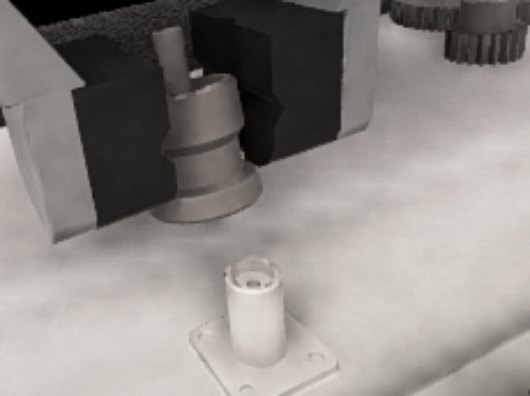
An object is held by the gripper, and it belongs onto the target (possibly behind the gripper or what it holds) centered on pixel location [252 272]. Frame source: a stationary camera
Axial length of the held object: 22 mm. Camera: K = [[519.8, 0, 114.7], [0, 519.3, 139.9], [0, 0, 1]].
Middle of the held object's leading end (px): [204, 200]
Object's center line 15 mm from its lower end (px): [179, 87]
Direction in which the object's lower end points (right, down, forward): [0.24, 0.95, 0.20]
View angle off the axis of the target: 50°
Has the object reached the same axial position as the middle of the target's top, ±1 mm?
No
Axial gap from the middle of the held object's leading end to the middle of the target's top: 17.1 mm
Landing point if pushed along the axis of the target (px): [217, 303]
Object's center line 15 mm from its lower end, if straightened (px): [190, 91]
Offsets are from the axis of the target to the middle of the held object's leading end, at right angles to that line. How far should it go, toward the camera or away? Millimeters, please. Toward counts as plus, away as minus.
-6.1 mm
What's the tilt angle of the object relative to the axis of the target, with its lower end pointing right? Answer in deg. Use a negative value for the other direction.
6
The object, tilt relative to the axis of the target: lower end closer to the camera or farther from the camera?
Closer
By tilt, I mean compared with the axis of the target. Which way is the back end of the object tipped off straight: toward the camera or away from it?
The back end is tipped away from the camera.
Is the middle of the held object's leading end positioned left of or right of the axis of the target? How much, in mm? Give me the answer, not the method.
5.4 mm left
